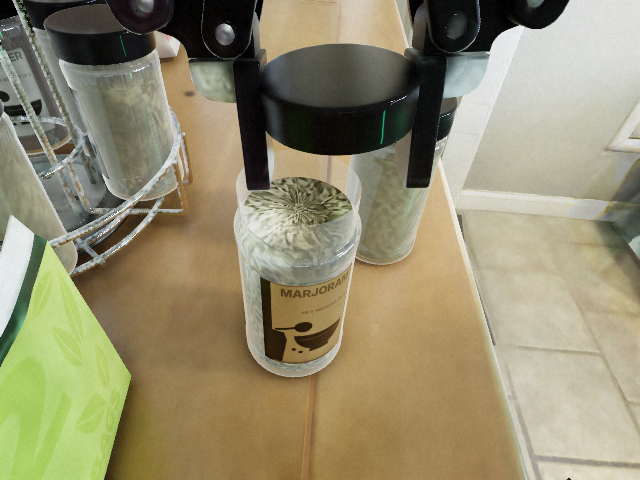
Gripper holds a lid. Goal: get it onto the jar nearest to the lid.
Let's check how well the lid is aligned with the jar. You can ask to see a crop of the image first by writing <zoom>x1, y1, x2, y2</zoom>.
<zoom>170, 0, 490, 320</zoom>
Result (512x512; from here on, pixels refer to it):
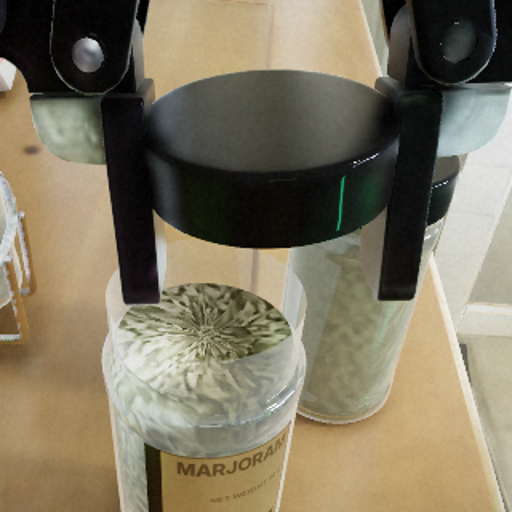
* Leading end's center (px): (269, 183)
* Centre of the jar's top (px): (205, 335)
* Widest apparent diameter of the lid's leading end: 245 px
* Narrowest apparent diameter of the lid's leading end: 118 px
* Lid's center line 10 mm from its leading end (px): (268, 129)
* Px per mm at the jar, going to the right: 4.8
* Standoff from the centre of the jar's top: 32.2 mm
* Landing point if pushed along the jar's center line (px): (255, 320)
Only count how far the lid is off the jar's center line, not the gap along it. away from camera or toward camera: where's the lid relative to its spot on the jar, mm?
away from camera, 6.2 mm
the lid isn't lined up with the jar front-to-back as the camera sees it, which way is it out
back, away from the camera
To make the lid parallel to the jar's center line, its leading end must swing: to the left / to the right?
Left
